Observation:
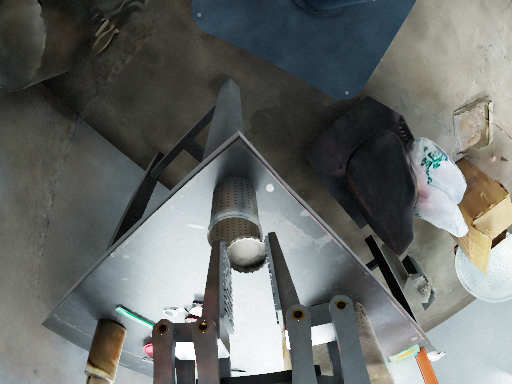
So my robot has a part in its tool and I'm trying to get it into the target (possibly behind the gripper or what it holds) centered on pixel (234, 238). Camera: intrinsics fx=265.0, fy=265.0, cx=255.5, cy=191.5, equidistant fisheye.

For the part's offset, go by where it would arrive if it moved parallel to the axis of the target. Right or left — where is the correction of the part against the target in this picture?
Left
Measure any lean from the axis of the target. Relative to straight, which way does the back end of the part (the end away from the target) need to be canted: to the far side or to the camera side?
Far side
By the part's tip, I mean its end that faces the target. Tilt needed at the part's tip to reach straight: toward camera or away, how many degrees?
Toward, 8°
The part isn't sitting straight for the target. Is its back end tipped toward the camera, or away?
Toward
